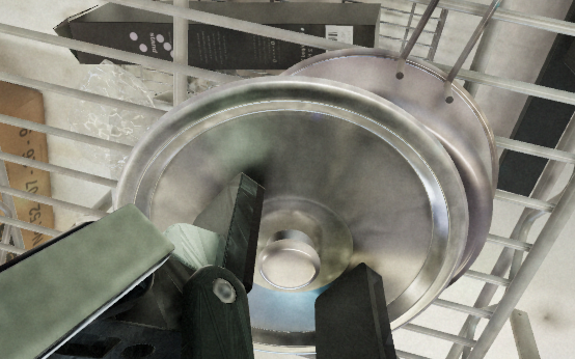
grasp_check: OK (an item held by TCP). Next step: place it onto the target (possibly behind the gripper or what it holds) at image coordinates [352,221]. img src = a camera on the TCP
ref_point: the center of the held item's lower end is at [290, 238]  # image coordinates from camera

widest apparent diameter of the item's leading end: 295 px
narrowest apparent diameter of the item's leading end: 231 px
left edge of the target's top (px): [230, 188]
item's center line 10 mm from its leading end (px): [289, 261]
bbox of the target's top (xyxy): [230, 100, 487, 312]
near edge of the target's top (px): [388, 104]
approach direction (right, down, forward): [0.20, -0.53, 0.82]
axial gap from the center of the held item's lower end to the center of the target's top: 21 mm
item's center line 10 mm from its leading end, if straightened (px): [282, 260]
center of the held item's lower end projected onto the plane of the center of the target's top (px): [304, 199]

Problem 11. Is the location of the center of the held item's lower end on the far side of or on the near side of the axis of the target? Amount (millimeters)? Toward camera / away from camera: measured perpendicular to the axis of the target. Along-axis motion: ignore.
near side, 4 mm

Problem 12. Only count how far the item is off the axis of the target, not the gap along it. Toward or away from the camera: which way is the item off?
Toward the camera

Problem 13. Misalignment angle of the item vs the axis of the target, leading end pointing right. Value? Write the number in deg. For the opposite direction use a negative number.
-10
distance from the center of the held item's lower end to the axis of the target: 17 mm
